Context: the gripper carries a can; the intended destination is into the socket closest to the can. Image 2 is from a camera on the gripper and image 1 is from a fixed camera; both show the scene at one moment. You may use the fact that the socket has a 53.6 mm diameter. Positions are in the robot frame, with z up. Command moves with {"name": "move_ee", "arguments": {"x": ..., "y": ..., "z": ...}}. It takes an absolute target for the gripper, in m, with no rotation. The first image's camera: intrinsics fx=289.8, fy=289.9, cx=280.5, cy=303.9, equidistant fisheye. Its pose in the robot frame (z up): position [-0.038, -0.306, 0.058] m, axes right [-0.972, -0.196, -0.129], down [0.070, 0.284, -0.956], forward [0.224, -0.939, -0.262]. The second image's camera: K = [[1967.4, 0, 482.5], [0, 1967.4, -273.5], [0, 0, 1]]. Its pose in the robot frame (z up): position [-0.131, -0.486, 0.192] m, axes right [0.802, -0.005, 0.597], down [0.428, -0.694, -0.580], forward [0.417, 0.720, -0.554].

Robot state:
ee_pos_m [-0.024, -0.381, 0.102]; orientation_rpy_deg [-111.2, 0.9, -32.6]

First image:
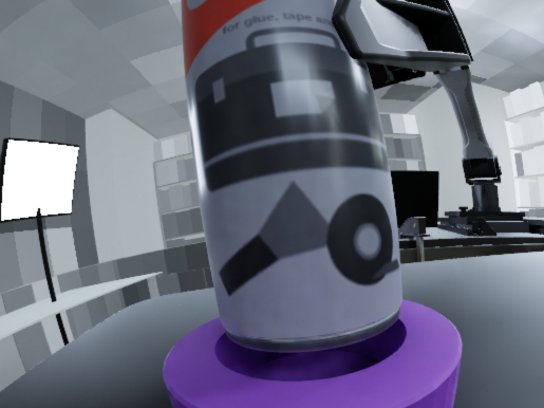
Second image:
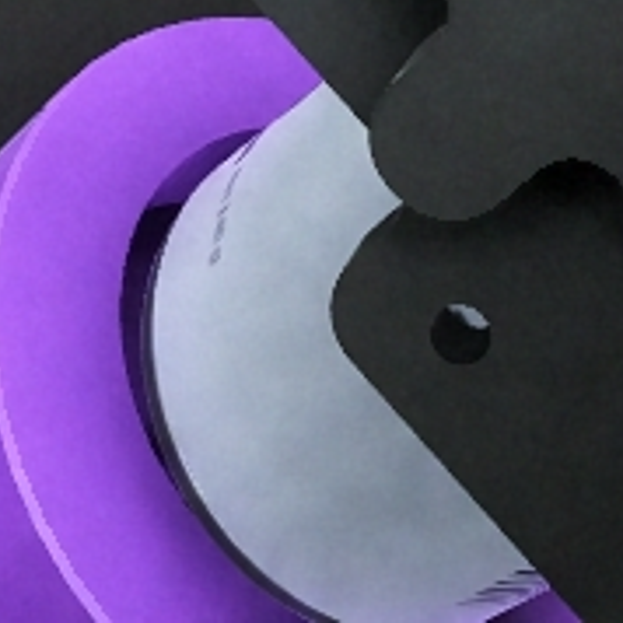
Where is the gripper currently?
[-0.024, -0.381, 0.102]

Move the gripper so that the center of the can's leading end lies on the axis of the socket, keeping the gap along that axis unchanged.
{"name": "move_ee", "arguments": {"x": -0.023, "y": -0.376, "z": 0.102}}
